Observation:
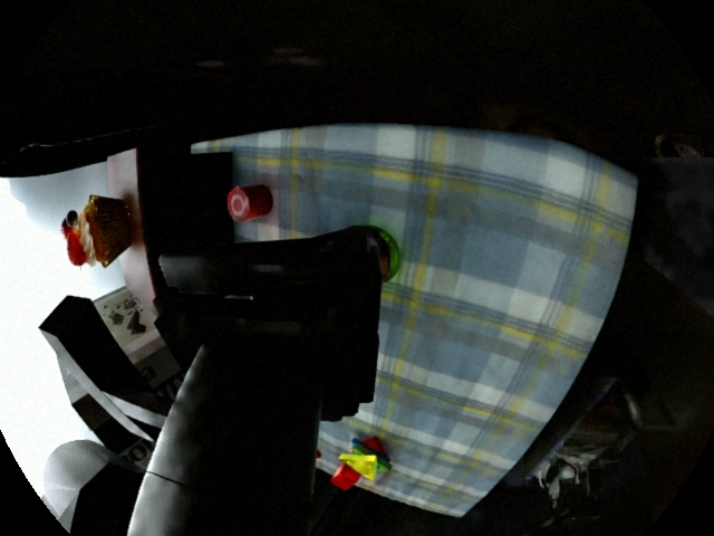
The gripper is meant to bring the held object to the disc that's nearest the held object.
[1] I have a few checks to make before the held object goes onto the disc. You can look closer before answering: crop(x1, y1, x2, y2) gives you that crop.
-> crop(300, 190, 420, 310)
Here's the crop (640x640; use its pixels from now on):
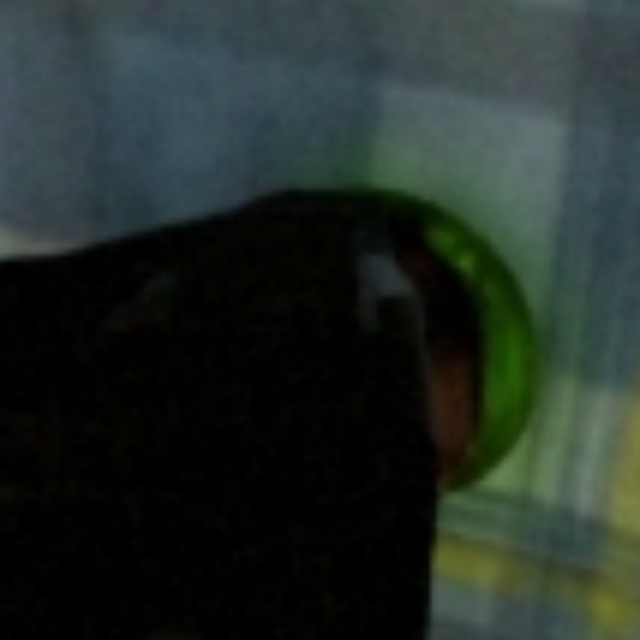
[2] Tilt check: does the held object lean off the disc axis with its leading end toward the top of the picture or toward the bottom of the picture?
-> up
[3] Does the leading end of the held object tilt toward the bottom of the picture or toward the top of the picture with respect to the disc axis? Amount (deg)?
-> up, 9.9°
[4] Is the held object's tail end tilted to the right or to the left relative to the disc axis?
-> right
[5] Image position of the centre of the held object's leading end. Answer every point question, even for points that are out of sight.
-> (329, 353)
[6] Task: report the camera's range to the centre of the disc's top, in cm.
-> 19.4 cm
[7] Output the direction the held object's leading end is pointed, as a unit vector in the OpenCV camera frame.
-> [0.36, -0.49, 0.80]
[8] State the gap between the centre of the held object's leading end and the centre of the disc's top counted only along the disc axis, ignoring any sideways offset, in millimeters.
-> 4.5 mm
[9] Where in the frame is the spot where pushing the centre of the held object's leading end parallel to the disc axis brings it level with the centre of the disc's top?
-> (343, 343)
